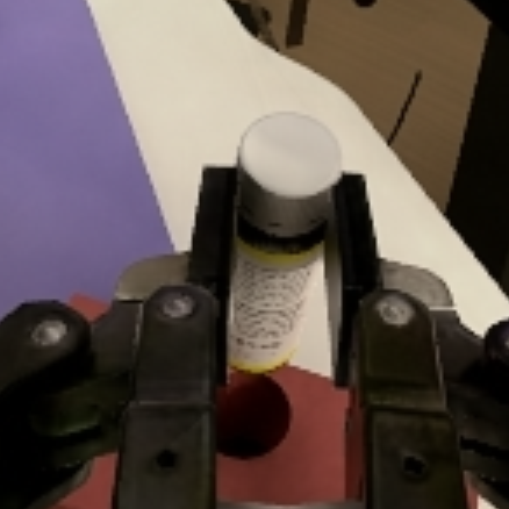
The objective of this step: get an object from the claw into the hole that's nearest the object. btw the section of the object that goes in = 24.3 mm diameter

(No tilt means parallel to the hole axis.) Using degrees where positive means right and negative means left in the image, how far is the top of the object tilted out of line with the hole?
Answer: 3°

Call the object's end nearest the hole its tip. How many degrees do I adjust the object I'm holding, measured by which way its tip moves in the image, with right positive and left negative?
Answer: 3°

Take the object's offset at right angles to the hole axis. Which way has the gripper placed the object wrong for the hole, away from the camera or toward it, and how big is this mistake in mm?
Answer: Away from the camera, 10 mm.

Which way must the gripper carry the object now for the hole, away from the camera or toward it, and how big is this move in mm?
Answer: Toward the camera, 10 mm.

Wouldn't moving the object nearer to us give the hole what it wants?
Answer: Yes

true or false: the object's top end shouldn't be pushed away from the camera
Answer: false

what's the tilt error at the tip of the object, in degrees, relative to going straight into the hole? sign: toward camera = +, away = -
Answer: -14°
